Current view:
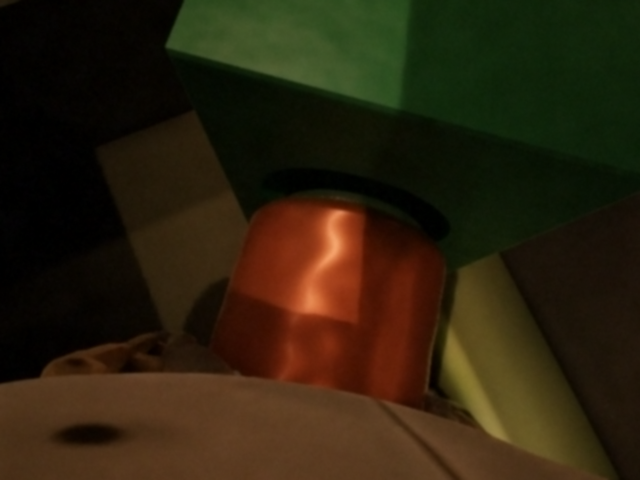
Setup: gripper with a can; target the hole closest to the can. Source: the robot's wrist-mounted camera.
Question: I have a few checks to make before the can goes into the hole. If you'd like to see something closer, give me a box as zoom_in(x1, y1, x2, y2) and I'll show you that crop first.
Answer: zoom_in(200, 140, 530, 470)
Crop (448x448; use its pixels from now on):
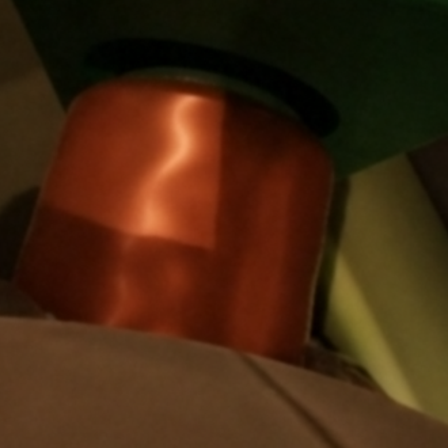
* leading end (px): [205, 112]
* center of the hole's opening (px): [206, 99]
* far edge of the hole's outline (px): [198, 131]
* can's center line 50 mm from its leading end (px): [155, 315]
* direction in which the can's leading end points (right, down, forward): [0.25, -0.92, 0.31]
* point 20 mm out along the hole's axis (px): [187, 173]
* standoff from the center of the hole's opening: 4 mm
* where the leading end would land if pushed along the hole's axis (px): [209, 96]
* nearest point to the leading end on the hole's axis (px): [202, 115]

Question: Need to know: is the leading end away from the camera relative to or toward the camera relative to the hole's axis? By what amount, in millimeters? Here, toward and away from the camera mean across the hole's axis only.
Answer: toward, 3 mm

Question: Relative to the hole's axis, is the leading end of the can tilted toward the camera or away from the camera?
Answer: away

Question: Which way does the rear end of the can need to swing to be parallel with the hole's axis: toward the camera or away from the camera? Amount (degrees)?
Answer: away, 5.0°

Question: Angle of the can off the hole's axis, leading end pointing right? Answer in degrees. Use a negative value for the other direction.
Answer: -0.7

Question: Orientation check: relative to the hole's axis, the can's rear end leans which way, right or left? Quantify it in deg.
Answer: right, 0.7°
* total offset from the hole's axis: 3 mm
